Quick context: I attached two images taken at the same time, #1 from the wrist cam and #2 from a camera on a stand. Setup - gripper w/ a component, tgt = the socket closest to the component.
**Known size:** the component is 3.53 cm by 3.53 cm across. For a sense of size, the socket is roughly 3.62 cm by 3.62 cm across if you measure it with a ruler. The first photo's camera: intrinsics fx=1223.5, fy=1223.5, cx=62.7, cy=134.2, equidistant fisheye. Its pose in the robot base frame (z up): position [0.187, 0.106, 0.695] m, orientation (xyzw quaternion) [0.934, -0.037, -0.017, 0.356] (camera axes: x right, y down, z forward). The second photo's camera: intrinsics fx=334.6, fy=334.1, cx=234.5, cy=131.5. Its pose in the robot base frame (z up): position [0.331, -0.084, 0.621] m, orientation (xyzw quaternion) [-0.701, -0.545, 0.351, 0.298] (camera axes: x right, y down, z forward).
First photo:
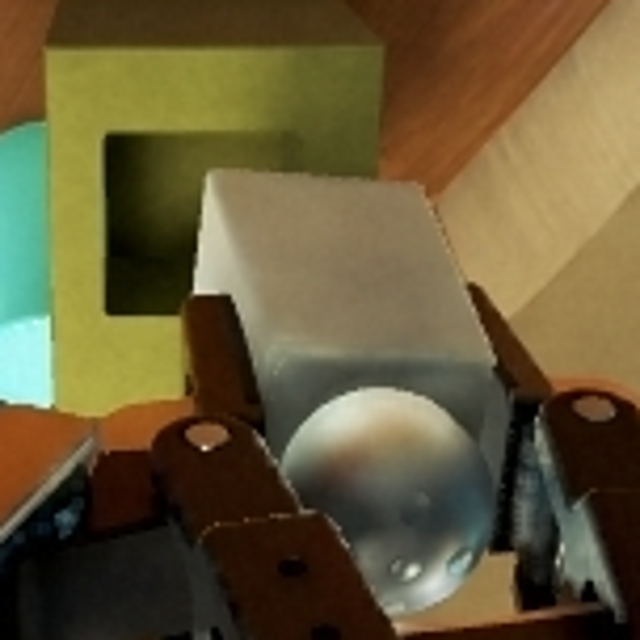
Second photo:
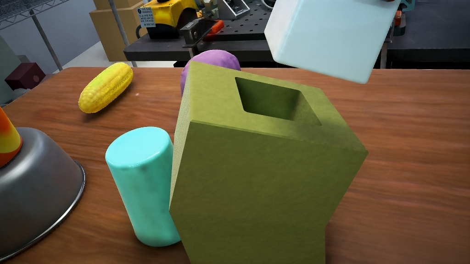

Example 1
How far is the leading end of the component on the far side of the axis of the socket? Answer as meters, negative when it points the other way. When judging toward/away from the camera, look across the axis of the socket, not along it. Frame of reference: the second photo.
-0.0131
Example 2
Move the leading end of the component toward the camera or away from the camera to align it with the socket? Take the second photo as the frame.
Away
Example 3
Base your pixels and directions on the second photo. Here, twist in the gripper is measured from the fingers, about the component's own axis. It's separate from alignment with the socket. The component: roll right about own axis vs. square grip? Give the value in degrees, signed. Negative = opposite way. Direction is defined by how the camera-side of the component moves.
-6
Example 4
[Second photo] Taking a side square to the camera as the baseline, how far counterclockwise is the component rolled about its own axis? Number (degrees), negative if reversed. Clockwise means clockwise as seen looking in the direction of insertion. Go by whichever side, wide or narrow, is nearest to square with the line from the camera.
+19
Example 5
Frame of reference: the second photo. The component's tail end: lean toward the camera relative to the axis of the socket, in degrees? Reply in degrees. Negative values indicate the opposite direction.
+1
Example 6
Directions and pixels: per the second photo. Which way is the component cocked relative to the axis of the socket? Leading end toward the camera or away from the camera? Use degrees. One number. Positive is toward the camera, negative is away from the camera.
-1
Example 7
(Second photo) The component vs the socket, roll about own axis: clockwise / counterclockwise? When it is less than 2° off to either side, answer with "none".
Clockwise
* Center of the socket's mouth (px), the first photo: (201,226)
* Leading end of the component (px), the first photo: (301,275)
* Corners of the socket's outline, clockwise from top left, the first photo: (102,132), (303,131), (294,315), (103,316)
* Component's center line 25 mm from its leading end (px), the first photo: (326,344)
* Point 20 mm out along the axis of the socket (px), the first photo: (208,268)
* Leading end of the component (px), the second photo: (310,57)
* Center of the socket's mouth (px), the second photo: (275,99)
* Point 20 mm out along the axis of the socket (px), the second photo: (290,59)
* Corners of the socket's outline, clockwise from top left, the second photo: (234,76), (300,90), (323,126), (244,111)
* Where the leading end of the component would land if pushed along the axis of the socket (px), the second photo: (286,116)
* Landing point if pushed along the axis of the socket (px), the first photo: (282,218)
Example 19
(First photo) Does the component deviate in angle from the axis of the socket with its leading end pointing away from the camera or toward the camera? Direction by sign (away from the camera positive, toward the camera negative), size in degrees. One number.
-1
